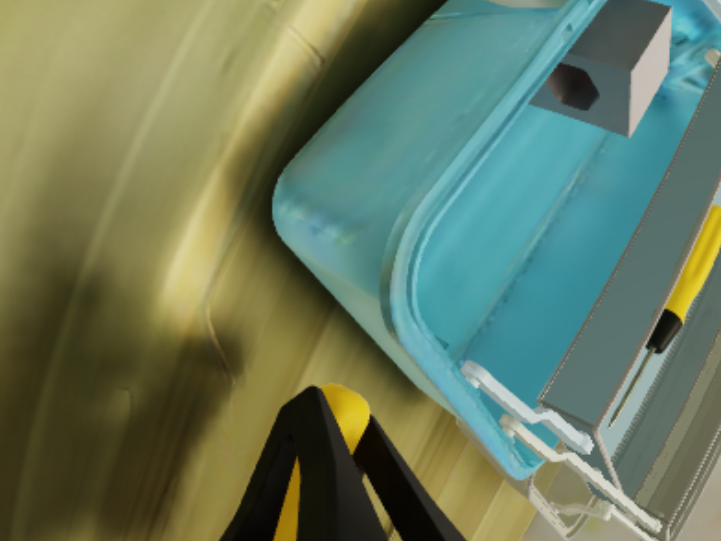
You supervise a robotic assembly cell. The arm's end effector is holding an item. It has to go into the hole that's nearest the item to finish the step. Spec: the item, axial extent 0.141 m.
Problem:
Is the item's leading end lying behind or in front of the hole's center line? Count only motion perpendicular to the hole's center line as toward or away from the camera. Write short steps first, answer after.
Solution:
Leading end at (350, 389), hole at (571, 86)
Gap along the axis ≈ 138.7 mm
Pushed straight in, it lands at (579, 72)
Its miss has a component of 16.3 px toward the viewer
Scale that way ≈ 1.76 px/mm
Offset = 16.3 / 1.76 = 9.3 mm
Answer: In front
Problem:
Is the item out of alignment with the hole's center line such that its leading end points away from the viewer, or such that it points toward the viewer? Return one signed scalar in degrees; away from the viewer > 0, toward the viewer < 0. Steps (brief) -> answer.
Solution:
If it were straight, the item would be seen about 86° from end-on
It's seen about 89° from end-on
Its rear end leans 89 - 86 = 3° away from the viewer, so its leading end points toward the viewer
Answer: -3
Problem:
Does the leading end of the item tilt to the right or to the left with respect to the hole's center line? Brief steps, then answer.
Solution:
Leading end at (350, 389)
30 mm back along its center line: (300, 485)
If it were straight, that would be at (286, 477)
The difference has a component of 15.8 px to the right
At about 3.64 px/mm, that's 15.8 / 3.64 = 4.3 mm
Its rear end leans asin(4.3 / 30) = 8° that way, so its leading end points to the left
Answer: Left
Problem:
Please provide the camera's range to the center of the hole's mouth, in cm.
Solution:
21.9 cm
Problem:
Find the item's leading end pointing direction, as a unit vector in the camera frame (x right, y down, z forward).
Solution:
[0.46, -0.88, 0.13]
